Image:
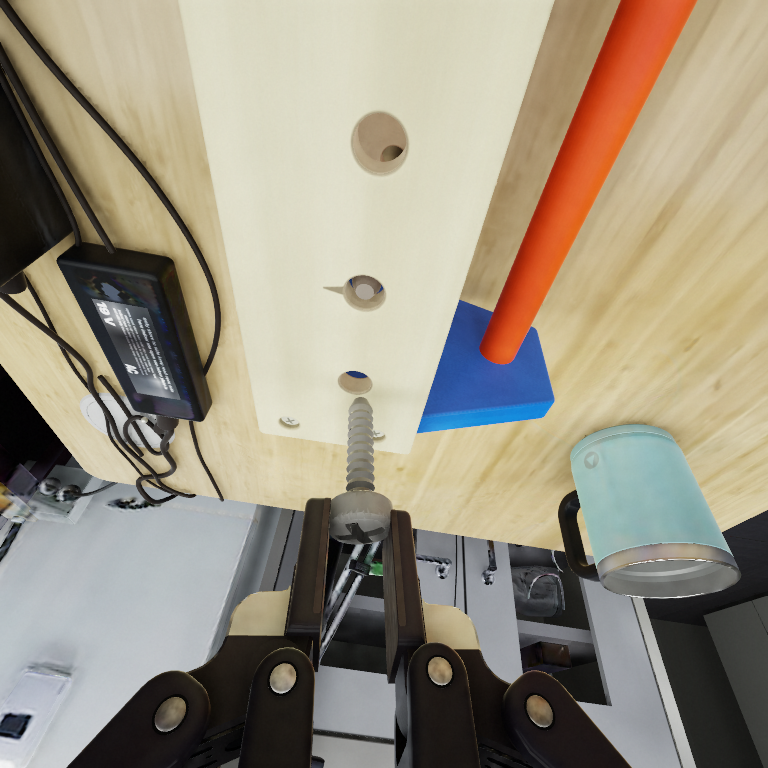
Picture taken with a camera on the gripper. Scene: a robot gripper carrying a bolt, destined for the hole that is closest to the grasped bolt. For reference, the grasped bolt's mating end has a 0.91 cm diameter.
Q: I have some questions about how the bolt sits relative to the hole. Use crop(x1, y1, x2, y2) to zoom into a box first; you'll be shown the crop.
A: crop(320, 370, 480, 530)
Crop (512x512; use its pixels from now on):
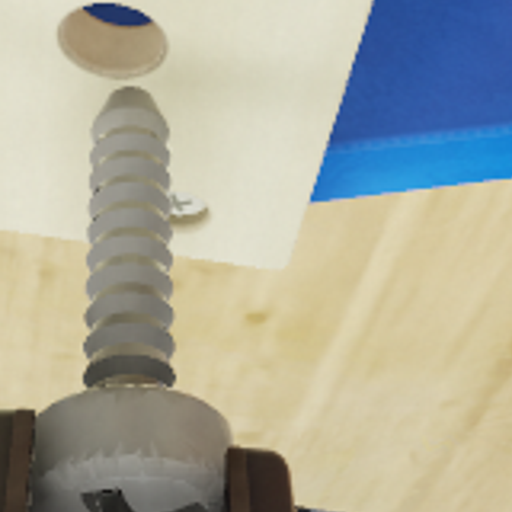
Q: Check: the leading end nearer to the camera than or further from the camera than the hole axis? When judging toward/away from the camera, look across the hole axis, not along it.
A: Further
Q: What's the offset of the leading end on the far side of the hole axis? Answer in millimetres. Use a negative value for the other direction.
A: 4
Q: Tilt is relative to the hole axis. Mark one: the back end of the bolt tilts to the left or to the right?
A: right
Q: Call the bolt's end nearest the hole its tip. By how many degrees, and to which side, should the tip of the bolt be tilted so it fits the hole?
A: 7.2° to the right
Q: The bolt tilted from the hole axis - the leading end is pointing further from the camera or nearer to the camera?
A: Further
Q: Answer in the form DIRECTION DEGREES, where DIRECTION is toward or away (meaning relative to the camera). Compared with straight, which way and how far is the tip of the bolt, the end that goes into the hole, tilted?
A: away 2.3
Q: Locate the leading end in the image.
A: (130, 102)
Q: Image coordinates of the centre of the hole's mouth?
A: (112, 42)
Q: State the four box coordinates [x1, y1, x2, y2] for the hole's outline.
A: [60, 6, 164, 76]
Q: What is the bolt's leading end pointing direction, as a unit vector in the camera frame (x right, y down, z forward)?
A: [-0.04, -0.72, 0.69]
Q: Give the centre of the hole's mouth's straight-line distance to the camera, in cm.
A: 14.9 cm
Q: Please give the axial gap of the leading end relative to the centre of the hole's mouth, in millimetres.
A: 5
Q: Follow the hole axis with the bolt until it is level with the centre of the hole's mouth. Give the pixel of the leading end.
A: (136, 68)
